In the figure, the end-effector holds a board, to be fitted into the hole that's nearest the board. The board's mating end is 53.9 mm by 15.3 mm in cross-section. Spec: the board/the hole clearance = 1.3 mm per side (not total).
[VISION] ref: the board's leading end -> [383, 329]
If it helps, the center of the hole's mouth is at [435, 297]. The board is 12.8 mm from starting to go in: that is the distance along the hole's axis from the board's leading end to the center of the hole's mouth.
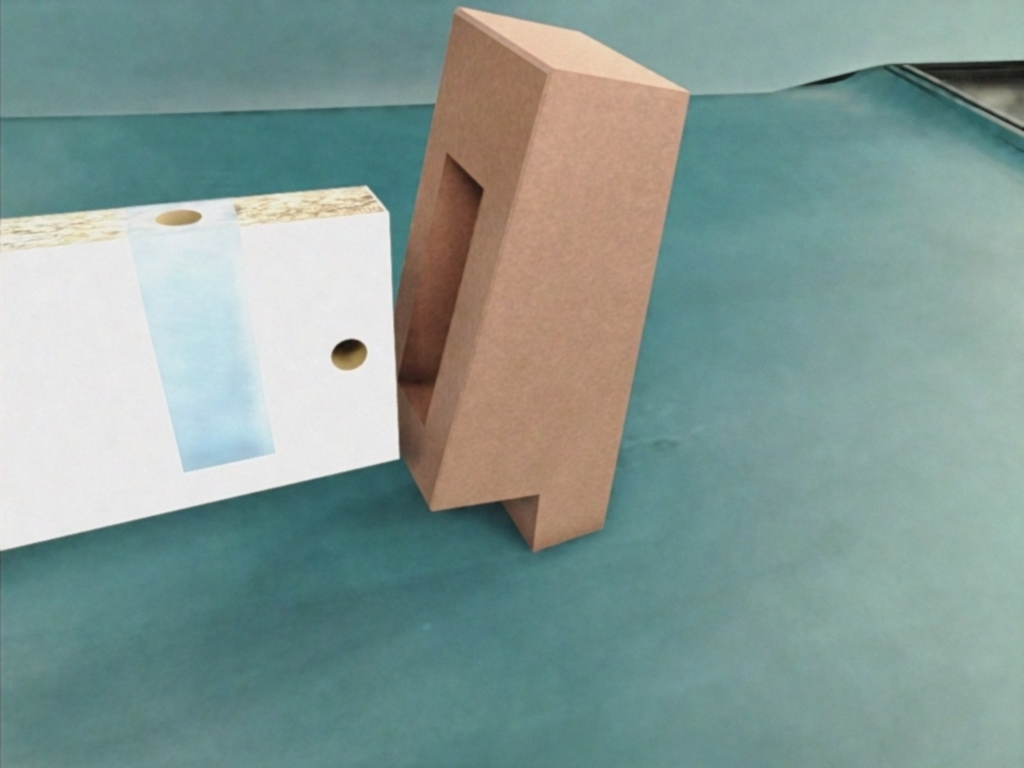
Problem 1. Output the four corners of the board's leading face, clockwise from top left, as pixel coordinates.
[366, 186], [389, 212], [399, 458], [379, 419]

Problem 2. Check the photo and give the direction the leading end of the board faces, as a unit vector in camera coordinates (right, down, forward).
[0.91, -0.19, 0.37]

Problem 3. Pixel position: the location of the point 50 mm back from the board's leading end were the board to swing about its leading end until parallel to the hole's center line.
[102, 337]

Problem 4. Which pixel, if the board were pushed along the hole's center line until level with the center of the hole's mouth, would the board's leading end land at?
[441, 327]

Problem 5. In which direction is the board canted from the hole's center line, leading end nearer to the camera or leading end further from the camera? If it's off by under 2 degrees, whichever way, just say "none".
nearer

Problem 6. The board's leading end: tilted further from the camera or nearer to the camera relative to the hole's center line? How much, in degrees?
nearer, 8 degrees

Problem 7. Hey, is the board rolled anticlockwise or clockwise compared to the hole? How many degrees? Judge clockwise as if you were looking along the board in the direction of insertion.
anticlockwise, 7 degrees

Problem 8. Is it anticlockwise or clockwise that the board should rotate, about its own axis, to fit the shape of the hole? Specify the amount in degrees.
clockwise, 7 degrees

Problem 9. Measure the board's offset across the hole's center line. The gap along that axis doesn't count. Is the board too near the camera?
Yes

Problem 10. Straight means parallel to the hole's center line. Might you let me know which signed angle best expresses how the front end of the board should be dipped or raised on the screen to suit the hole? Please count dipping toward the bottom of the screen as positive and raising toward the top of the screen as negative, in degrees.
+8°

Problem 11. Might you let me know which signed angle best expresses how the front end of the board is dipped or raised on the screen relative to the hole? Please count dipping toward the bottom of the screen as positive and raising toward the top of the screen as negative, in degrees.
-8°
